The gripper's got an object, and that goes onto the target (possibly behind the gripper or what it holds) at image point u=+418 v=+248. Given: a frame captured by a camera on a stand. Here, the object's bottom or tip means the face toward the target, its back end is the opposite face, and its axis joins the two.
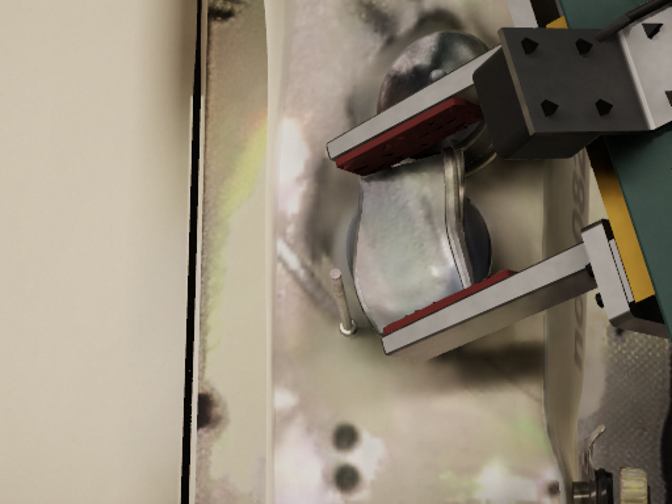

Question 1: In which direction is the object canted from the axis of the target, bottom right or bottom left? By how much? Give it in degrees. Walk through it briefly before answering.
Bottom at (411, 244)
10 mm back along its center line: (409, 232)
If it were straight, that would be at (409, 232)
The difference has a component of 0.4 px right
At about 3.8 px/mm, that's 0.4 / 3.8 = 0.1 mm
Its back end leans asin(0.1 / 10) = 1° that way, so its bottom points left
Answer: left, 1°
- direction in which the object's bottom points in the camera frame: [0.06, 0.32, 0.95]
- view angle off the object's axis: 19°
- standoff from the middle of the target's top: 4.8 mm
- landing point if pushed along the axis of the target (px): (411, 250)
